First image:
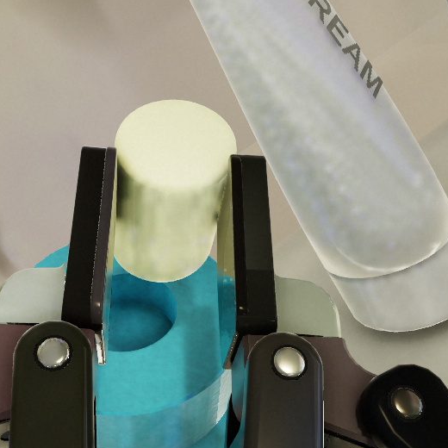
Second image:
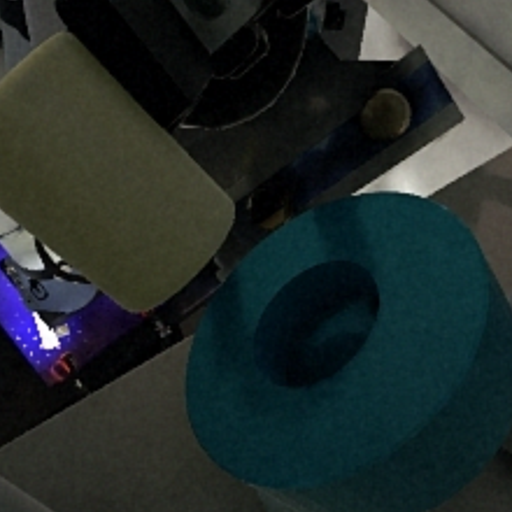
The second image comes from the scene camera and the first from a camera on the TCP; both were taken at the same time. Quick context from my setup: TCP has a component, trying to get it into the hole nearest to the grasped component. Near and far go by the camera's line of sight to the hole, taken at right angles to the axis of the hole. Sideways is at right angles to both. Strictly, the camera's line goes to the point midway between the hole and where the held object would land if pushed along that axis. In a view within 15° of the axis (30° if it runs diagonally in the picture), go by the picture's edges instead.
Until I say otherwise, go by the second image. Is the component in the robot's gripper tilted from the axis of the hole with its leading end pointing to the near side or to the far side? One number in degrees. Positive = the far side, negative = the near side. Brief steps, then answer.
If it were straight, the component would be seen about 61° from end-on
It's seen about 73° from end-on
Its tail end leans 73 - 61 = 12° to the far side, so its leading end points to the near side
Final answer: -12

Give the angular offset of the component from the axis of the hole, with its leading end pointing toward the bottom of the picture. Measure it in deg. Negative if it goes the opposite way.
2

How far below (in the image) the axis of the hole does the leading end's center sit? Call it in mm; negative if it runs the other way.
8.0

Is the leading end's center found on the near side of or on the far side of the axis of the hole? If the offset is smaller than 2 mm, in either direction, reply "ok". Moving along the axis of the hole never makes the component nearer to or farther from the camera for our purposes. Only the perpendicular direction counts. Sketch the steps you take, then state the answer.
The second image: leading end at x=182, y=258, hole at x=312, y=320
The first image: leading end at x=160, y=240, hole at x=126, y=310
Let g be the gap along the axis, d the offset away from the second image's camera, and s the offset downward in the second image
s ≈ 8.0 mm
In the second image it looks 22.4 mm out along the axis: 0.72 g + 0.69 d - 0.04 s = 22.4
In the first image it looks 16.3 mm out along the axis: 0.65 g - 0.71 d + 0.27 s = 16.3
Solving: g = 27.0 mm, d = 4.8 mm
Final answer: Far side
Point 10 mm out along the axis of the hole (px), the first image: x=124, y=285
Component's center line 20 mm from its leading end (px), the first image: x=167, y=188
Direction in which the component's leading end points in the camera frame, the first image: [-0.11, 0.58, 0.81]
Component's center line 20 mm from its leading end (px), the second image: x=89, y=167
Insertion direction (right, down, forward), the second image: [0.57, 0.52, 0.64]
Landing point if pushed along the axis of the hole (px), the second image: x=271, y=338
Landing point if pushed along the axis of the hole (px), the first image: x=160, y=312

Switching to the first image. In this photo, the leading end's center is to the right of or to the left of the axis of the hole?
Right
